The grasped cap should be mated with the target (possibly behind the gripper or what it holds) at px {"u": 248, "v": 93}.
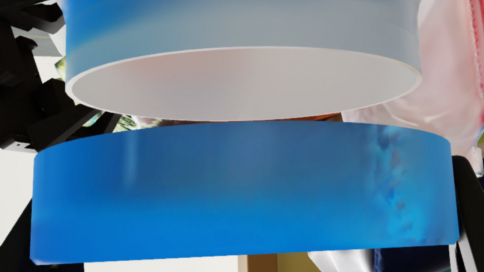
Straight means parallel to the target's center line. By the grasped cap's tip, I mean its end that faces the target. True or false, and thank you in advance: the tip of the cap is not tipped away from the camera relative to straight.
False
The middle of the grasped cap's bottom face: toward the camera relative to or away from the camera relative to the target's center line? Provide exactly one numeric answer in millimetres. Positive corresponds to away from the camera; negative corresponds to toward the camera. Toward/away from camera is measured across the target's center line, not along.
-5.6
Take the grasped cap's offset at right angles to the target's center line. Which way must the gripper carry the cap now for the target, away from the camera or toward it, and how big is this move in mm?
Away from the camera, 5.6 mm.
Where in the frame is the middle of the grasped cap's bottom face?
(248, 161)
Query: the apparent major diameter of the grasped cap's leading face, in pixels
414 px
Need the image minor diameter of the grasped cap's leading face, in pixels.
62 px
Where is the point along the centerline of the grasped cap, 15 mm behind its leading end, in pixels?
(250, 238)
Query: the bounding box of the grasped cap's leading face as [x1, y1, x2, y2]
[34, 120, 448, 183]
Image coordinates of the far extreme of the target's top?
(249, 120)
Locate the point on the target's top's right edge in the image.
(417, 88)
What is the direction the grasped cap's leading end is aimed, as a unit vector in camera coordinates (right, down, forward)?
[-0.05, -0.98, 0.21]
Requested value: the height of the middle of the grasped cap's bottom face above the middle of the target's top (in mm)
14.8 mm
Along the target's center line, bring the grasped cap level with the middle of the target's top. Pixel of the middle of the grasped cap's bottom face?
(246, 87)
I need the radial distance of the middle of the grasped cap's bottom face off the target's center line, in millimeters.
5.6 mm
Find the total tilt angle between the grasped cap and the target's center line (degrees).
2 deg
